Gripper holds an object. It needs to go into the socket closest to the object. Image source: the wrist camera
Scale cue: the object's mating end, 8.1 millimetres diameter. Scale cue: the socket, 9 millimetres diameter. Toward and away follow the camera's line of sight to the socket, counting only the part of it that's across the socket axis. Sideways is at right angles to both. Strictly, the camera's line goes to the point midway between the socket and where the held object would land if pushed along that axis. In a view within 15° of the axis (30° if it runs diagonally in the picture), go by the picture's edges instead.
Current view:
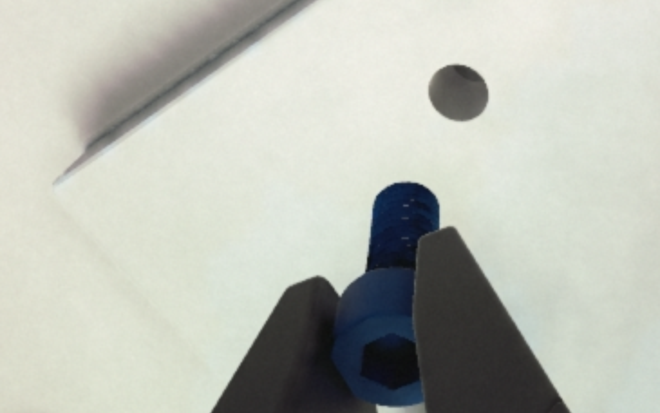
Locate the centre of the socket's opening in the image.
(458, 93)
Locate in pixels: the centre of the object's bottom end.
(406, 207)
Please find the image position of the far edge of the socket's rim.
(446, 117)
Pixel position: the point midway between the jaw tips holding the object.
(384, 290)
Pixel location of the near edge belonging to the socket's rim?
(470, 68)
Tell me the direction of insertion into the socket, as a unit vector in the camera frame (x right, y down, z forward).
[0.25, -0.51, 0.82]
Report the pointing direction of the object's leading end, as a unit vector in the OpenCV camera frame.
[0.05, -0.55, 0.83]
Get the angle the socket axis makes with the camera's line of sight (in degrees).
28.1
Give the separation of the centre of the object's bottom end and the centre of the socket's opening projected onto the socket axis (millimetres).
35.3
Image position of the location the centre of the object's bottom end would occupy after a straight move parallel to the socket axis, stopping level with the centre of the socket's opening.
(466, 85)
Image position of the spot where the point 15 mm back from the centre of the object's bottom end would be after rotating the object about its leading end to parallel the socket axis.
(371, 276)
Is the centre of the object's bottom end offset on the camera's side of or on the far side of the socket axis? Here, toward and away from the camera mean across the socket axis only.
camera's side
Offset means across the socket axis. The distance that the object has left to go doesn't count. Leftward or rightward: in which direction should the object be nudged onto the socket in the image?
Leftward
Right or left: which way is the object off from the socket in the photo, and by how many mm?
Right, 0.6 mm
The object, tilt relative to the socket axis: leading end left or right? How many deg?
11.5 degrees left
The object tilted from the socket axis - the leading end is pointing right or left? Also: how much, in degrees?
11.5 degrees left
